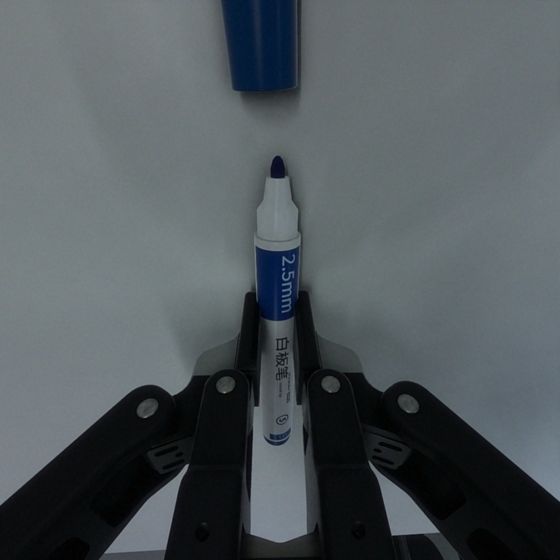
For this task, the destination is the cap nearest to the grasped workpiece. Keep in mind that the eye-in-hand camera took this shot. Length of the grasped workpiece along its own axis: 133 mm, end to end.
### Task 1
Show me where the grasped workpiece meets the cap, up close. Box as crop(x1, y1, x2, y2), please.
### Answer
crop(180, 50, 380, 250)
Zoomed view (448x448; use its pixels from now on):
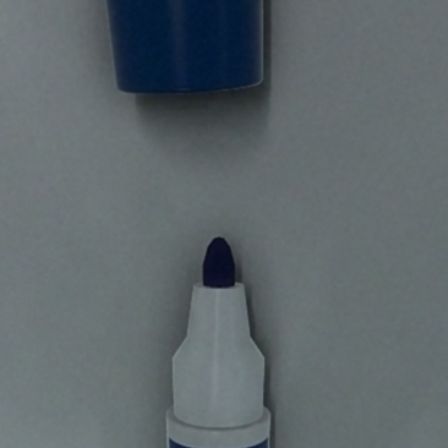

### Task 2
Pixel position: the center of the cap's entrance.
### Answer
(189, 86)

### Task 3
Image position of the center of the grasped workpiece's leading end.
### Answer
(219, 236)

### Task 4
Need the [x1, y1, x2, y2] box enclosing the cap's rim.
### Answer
[127, 80, 251, 93]

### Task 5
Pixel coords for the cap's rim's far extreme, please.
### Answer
(190, 81)

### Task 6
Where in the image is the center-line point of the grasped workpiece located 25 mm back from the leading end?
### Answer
(218, 418)

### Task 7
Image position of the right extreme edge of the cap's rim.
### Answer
(252, 82)

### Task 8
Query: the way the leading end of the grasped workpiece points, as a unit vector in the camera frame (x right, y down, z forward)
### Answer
[0.01, -0.88, -0.48]

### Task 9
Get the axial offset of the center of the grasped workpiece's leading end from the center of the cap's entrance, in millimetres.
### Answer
16.6 mm

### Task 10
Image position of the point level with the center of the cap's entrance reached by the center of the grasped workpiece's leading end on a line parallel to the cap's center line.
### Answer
(211, 83)

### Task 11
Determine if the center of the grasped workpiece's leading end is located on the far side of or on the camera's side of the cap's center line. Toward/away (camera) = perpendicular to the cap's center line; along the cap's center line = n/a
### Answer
far side

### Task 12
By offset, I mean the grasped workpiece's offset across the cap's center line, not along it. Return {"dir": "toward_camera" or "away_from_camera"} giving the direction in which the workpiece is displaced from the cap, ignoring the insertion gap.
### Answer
{"dir": "away_from_camera"}

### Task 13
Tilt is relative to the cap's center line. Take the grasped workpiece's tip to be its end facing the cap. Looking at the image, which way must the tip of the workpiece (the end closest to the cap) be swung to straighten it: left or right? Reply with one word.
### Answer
left

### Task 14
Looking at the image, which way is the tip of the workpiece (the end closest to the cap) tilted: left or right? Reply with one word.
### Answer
right

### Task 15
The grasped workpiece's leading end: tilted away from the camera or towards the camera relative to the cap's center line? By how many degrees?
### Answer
away, 10°

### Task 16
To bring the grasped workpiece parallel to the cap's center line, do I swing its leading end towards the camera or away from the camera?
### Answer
towards

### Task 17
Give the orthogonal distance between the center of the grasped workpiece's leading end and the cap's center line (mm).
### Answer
3.7 mm
